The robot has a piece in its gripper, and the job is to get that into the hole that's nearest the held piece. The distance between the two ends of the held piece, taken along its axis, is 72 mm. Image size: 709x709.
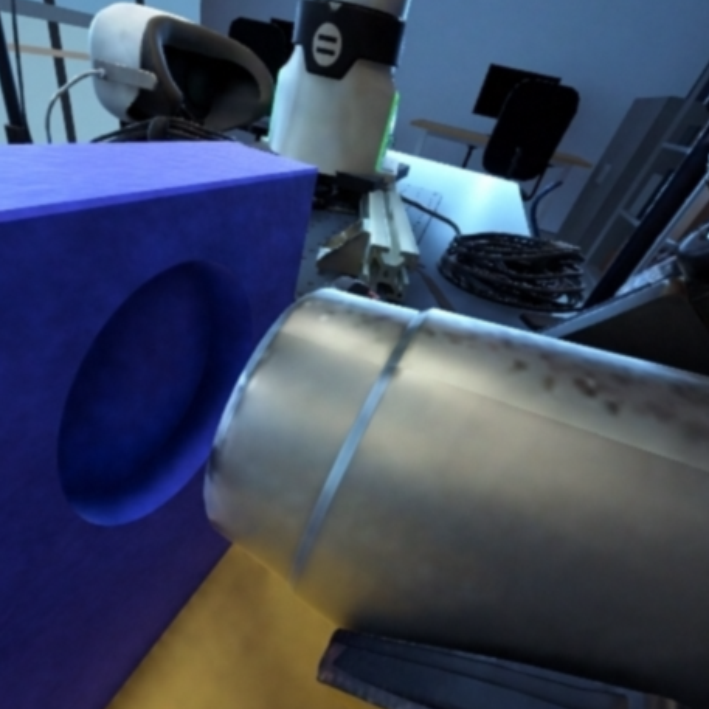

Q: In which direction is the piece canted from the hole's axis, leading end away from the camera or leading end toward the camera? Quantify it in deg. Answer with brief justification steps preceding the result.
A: If it were straight, the piece would be seen about 72° from end-on
It's seen about 73° from end-on
Its rear end leans 73 - 72 = 1° away from the camera, so its leading end points toward the camera
So: Toward, 1 deg

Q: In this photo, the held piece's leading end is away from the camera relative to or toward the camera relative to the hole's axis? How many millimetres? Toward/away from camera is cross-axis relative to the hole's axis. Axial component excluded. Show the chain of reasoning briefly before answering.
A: Leading end at x=274, y=411, hole at x=179, y=401
Gap along the axis ≈ 16.5 mm
Pushed straight in, it lands at x=206, y=378
Its miss has a component of 12.8 px away from the camera
Scale that way ≈ 2.54 px/mm
Offset = 12.8 / 2.54 = 5.0 mm
So: Away, 5.0 mm
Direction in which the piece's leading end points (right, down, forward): [-0.87, -0.43, 0.24]
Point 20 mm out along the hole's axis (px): x=267, y=448
